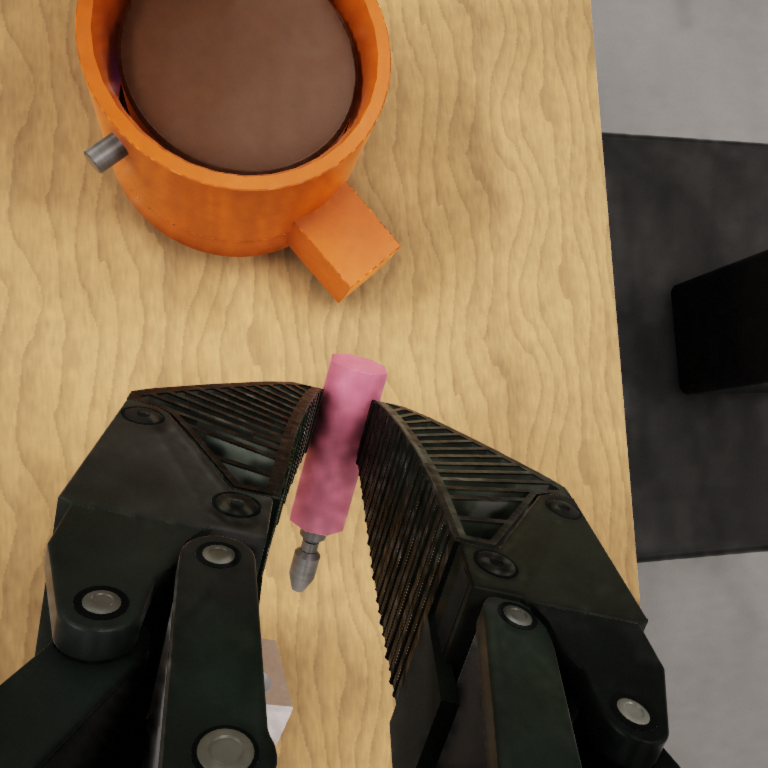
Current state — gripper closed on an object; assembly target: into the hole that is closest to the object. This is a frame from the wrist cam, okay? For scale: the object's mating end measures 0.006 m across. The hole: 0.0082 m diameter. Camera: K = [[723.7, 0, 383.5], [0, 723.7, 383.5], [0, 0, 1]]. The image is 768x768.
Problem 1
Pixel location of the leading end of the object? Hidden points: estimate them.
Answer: (297, 589)
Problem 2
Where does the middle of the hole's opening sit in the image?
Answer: (255, 680)
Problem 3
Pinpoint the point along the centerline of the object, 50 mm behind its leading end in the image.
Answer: (352, 389)
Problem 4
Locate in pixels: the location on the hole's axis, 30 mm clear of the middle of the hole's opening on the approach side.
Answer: (299, 577)
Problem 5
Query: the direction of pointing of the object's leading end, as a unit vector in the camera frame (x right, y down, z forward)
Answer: [-0.26, 0.93, 0.27]
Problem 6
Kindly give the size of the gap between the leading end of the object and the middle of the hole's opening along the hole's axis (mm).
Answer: 28.5 mm
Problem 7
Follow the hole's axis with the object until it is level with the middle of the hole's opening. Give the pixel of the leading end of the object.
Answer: (255, 686)
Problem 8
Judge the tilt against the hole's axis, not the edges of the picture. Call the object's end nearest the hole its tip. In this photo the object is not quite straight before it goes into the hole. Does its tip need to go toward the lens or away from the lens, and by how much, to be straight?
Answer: Toward the lens, 2°
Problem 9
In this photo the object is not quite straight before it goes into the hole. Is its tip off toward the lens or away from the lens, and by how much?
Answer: Away from the lens, 2°
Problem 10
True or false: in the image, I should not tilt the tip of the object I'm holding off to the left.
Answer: False
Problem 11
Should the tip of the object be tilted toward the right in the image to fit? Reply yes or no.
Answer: no
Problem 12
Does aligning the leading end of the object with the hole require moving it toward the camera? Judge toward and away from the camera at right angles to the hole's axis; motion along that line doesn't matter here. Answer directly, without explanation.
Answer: no
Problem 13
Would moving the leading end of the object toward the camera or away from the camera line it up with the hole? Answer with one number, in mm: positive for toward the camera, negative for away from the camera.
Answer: -2.3
